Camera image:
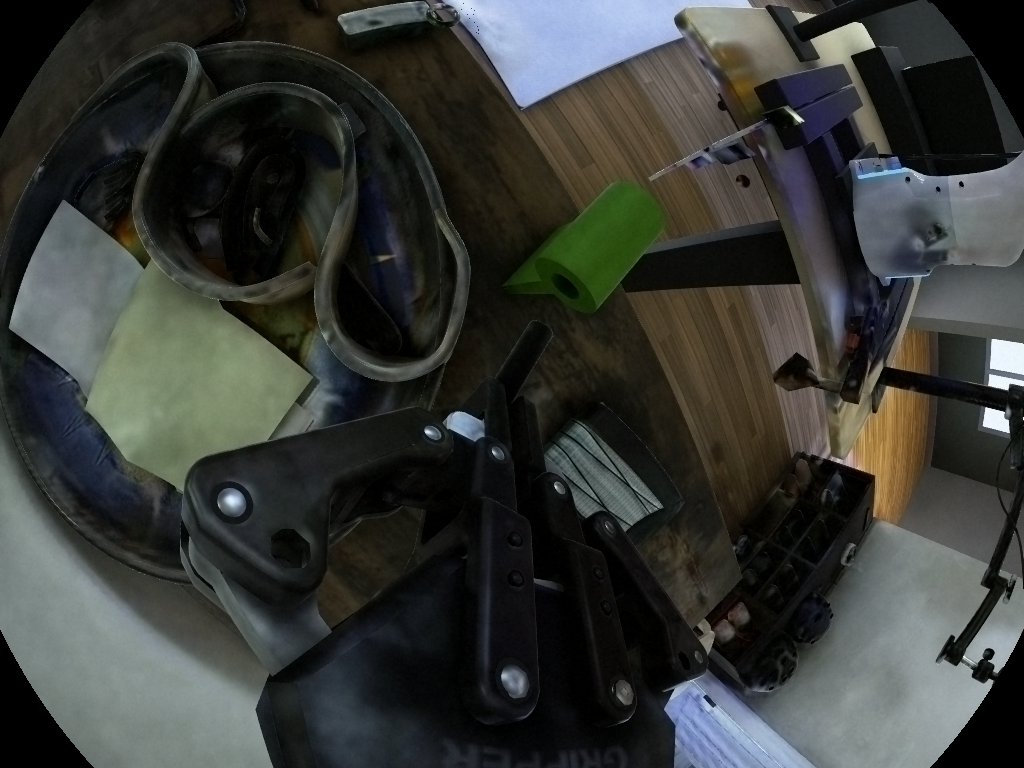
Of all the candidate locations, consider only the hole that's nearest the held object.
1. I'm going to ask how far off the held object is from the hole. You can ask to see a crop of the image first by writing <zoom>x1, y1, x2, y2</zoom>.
<zoom>440, 230, 650, 440</zoom>
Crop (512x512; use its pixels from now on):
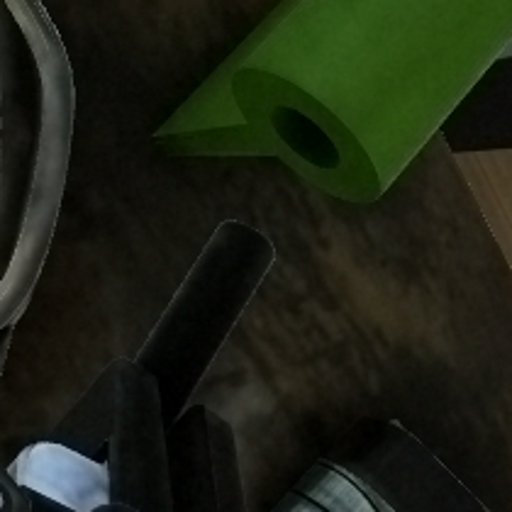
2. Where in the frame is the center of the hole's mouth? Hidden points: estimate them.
(304, 137)
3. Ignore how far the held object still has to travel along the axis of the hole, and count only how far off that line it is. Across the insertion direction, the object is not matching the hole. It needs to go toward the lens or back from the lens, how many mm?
Back from the lens, 4.6 mm.
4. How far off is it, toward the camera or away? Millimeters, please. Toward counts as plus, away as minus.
+4.6 mm
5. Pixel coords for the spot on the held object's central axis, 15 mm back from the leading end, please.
(201, 314)
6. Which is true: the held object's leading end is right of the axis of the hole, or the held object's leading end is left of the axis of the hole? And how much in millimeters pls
Right, 3.9 mm
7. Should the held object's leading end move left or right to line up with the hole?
Left
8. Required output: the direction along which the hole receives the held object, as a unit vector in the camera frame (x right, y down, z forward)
[0.65, -0.75, 0.10]
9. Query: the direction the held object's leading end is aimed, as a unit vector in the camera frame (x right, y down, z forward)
[0.53, -0.85, 0.07]
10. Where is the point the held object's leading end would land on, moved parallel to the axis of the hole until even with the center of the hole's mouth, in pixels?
(329, 145)
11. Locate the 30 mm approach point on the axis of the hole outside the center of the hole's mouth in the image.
(185, 271)
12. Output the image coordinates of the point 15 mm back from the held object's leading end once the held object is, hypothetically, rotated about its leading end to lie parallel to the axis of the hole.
(188, 305)
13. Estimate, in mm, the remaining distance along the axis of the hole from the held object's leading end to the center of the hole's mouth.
19.5 mm
